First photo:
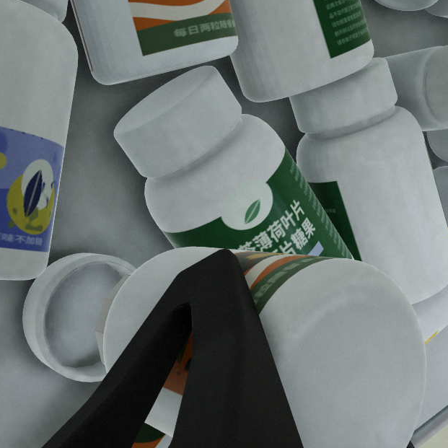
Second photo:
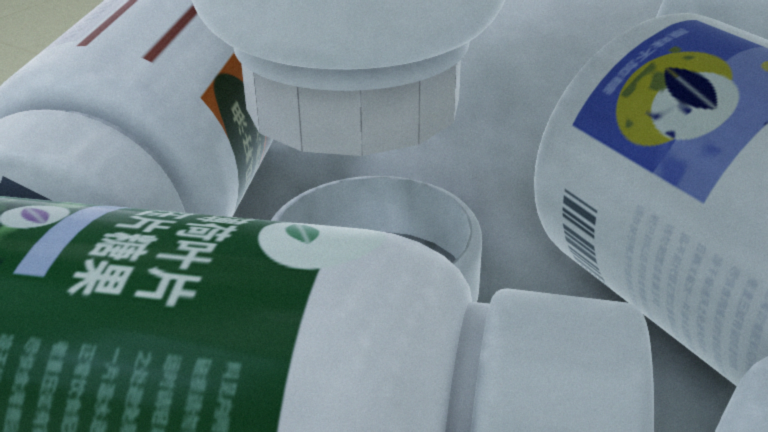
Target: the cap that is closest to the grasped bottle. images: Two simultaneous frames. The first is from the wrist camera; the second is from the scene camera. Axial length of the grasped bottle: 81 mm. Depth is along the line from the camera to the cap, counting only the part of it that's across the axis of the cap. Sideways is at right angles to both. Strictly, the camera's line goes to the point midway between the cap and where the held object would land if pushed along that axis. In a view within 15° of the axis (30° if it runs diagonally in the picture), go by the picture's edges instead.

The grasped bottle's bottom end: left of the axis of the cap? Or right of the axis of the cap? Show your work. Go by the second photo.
Leading end at (353,103), cap at (371,228)
Gap along the axis ≈ 26.8 mm
Pushed straight in, it lands at (361,239)
Its miss has a component of 11.0 px left
Scale that way ≈ 5.56 px/mm
Offset = 11.0 / 5.56 = 2.0 mm
Answer: left

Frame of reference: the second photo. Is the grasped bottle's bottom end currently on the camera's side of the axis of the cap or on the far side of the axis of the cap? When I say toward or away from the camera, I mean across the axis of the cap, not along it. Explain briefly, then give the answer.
The second photo: leading end at (353,103), cap at (371,228)
The first photo: leading end at (151,326), cap at (100,318)
Let g be the gap along the axis, d the offset away from the second photo's camera, and s the offset to the right in the second photo
s ≈ -2.0 mm
In the second photo it looks 20.3 mm out along the axis: 0.83 g + 0.56 d = 20.3
In the first photo it looks -2.7 mm across the axis (down is positive): 0.98 d - 0.22 s = -2.7
Solving: g = 26.6 mm, d = -3.2 mm
Answer: camera's side
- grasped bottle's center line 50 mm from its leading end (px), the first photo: (257,357)
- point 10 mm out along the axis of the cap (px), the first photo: (114,323)
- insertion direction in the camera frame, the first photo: [-0.59, -0.03, 0.80]
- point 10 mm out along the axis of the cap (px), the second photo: (369,181)
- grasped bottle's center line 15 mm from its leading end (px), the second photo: (350,13)
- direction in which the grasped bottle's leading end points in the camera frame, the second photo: [0.01, 0.83, 0.56]
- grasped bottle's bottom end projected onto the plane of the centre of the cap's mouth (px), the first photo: (110,313)
